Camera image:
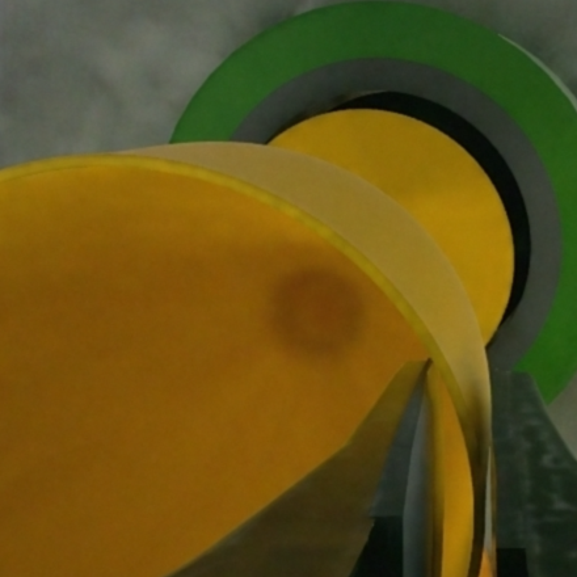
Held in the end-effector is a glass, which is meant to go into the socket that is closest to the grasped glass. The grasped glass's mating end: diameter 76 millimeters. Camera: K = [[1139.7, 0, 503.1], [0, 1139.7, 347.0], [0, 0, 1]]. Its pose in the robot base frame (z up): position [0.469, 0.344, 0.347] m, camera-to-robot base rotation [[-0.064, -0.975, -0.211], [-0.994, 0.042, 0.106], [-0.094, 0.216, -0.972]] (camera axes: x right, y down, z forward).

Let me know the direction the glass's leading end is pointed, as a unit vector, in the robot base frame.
[0.04, 0.04, -1.00]
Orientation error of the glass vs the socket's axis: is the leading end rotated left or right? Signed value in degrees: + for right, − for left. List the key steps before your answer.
Leading end at (367, 258)
50 mm back along its center line: (328, 299)
If it were straight, that would be at (318, 291)
The difference has a component of 9.3 px right
At about 4.53 px/mm, that's 9.3 / 4.53 = 2.1 mm
Its tail end leans asin(2.1 / 50) = 2° that way, so its leading end points left
Answer: -2
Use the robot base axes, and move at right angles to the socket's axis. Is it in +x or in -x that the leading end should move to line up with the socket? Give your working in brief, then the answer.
Move right ≈ 2.6 mm, along [-0.06, -1.00, 0.00]
Move down in the image ≈ -3.0 mm, along [-1.00, 0.06, 0.00]
x: 2.6 × -0.06 + -3.0 × -1.0 = 2.8 mm
Answer: +x
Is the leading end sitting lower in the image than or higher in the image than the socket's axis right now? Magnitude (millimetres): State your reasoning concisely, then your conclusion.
Leading end at (367, 258), socket at (380, 245)
Gap along the axis ≈ 4.0 mm
Pushed straight in, it lands at (370, 256)
Its miss has a component of 11.4 px down in the image
Scale that way ≈ 3.79 px/mm
Offset = 11.4 / 3.79 = 3.0 mm
Answer: 3.0 mm lower
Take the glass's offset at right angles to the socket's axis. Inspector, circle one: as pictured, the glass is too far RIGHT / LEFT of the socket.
Left
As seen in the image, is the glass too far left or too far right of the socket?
Too far left
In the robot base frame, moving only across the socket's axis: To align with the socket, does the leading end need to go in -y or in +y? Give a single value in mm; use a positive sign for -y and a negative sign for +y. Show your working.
Move right ≈ 2.6 mm, along [-0.06, -1.00, 0.00]
Move down in the image ≈ -3.0 mm, along [-1.00, 0.06, 0.00]
y: 2.6 × -1.0 + -3.0 × 0.06 = -2.8 mm
Answer: 2.8
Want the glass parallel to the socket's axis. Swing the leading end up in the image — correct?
no
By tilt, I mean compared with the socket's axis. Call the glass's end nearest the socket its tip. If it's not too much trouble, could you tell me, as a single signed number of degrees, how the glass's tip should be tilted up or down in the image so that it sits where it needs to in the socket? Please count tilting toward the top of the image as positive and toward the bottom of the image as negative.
-2°
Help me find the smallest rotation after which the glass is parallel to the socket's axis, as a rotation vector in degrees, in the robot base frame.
[-2, 2, 0]
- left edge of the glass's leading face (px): (222, 257)
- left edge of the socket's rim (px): (233, 243)
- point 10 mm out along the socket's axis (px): (372, 250)
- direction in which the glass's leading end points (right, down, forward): [0.05, -0.25, 0.97]
